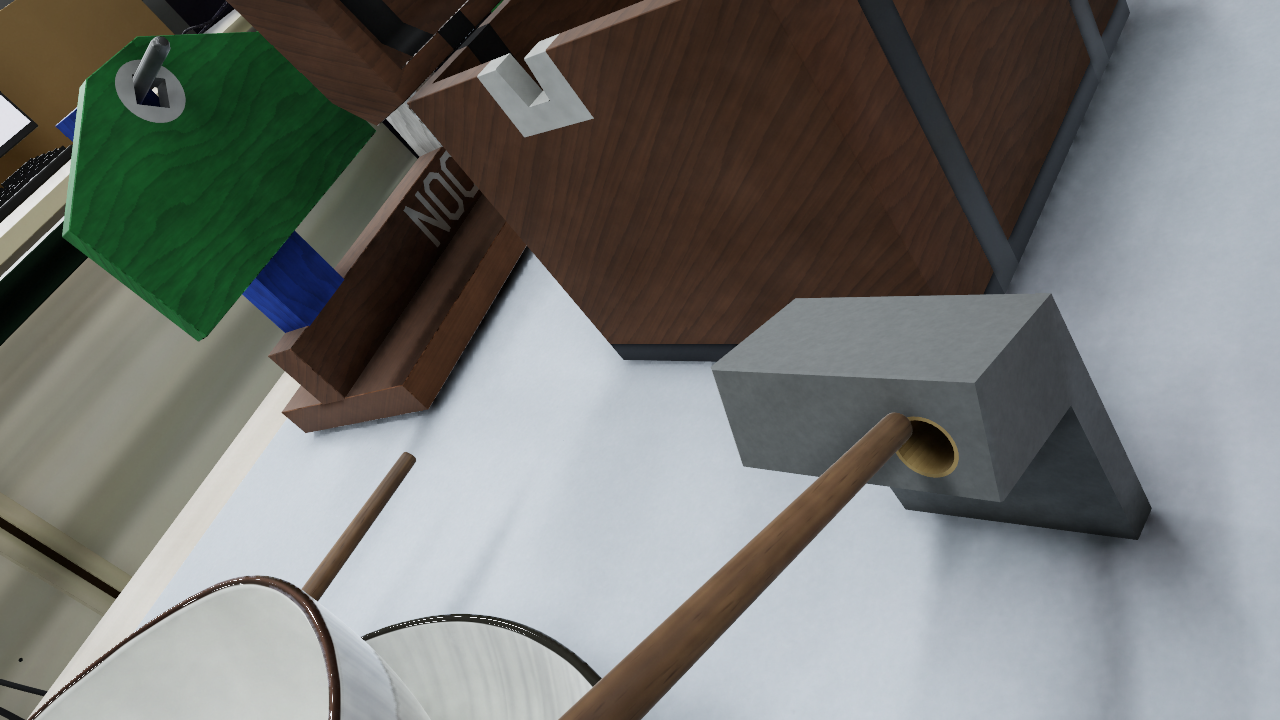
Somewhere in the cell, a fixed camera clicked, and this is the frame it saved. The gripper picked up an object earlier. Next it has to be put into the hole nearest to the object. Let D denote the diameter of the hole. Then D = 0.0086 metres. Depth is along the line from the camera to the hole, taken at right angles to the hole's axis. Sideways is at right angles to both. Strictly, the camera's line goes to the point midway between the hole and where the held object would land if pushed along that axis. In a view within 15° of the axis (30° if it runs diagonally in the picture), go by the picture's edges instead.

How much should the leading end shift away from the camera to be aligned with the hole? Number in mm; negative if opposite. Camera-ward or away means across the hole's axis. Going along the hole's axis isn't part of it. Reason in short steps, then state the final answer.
Leading end at [900, 424], hole at [924, 447]
Gap along the axis ≈ 1.2 mm
Pushed straight in, it lands at [904, 419]
Its miss has a component of 8.8 px nearer to the camera
Scale that way ≈ 5.35 px/mm
Offset = 8.8 / 5.35 = 1.6 mm
Answer: 1.6

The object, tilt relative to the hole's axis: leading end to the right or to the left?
Right

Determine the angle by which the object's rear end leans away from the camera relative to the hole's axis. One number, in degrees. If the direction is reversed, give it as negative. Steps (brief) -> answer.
If it were straight, the object would be seen about 43° from end-on
It's seen about 41° from end-on
Its rear end leans 43 - 41 = 2° nearer to the camera, so its leading end points further from the camera
Answer: -2

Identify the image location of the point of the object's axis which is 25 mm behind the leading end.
[801, 521]

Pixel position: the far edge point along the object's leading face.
[892, 433]

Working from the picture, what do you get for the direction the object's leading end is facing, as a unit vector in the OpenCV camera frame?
[0.65, -0.43, 0.63]

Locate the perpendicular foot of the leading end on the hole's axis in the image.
[920, 451]

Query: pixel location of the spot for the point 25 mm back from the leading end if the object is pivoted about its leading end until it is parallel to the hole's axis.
[804, 530]
